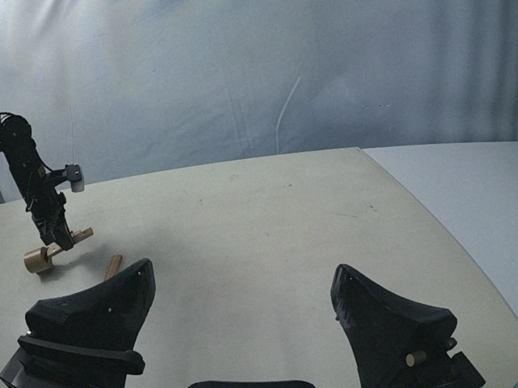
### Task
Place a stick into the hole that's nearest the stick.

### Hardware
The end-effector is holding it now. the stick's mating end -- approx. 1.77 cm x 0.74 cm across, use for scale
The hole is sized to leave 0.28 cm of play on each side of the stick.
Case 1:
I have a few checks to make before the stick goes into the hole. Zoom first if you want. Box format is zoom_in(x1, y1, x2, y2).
zoom_in(0, 200, 100, 300)
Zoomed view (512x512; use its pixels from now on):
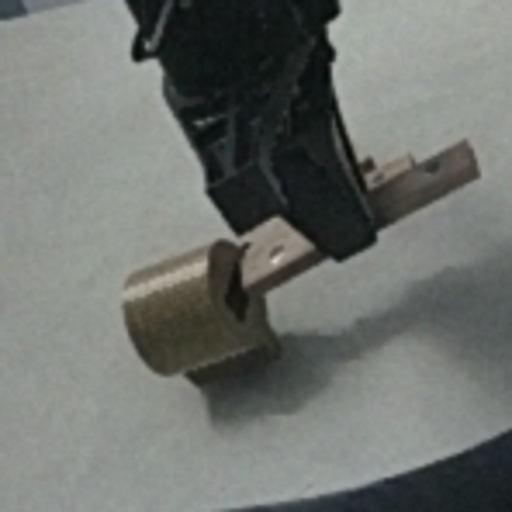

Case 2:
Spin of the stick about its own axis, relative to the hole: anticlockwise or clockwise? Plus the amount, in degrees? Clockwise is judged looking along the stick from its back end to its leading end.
Hard to tell from this view: somewhere between 10° clockwise and 24° anticlockwise. I'd look again from closer, or from another side.

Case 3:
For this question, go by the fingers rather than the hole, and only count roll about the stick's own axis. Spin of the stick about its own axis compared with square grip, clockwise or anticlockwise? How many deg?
Can't tell exactly from this view: somewhere between 17° clockwise and 17° anticlockwise. I'd look again from closer, or from another side.

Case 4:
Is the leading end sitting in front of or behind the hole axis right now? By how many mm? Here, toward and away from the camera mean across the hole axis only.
Hard to tell from this view: probably between 1.0 mm in front and 11.0 mm behind. A closer look or another angle would help.

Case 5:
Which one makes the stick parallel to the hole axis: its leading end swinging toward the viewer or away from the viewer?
away

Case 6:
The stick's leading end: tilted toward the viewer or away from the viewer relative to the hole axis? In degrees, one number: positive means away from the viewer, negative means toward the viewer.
-12

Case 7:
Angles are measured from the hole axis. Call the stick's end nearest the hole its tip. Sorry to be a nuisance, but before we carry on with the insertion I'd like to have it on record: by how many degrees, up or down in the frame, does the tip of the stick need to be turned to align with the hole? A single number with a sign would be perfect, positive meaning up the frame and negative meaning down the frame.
+8°

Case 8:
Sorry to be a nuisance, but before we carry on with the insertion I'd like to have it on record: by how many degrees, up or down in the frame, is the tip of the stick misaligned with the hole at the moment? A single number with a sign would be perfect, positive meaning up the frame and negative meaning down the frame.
-8°

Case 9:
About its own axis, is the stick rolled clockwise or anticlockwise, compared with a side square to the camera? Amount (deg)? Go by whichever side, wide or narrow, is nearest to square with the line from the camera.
Unclear from this view: somewhere between 13° anticlockwise and 47° anticlockwise. A closer look or another angle would help.

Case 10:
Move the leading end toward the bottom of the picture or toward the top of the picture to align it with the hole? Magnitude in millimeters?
down, 3.3 mm

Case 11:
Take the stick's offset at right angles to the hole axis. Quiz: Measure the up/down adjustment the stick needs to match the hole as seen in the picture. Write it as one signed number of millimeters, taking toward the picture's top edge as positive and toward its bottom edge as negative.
-3.3 mm

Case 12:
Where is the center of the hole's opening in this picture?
(238, 292)

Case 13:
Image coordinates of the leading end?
(246, 280)

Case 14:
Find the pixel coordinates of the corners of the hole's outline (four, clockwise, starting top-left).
(235, 260), (253, 285), (242, 325), (224, 300)

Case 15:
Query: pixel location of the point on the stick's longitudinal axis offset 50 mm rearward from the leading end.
(347, 224)

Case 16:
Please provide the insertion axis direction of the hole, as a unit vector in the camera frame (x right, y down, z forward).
[-0.88, 0.31, -0.35]

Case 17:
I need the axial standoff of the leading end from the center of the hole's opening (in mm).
5.0 mm

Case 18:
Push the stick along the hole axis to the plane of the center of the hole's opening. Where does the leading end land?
(236, 284)

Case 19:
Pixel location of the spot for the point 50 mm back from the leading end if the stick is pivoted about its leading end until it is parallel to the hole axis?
(345, 244)
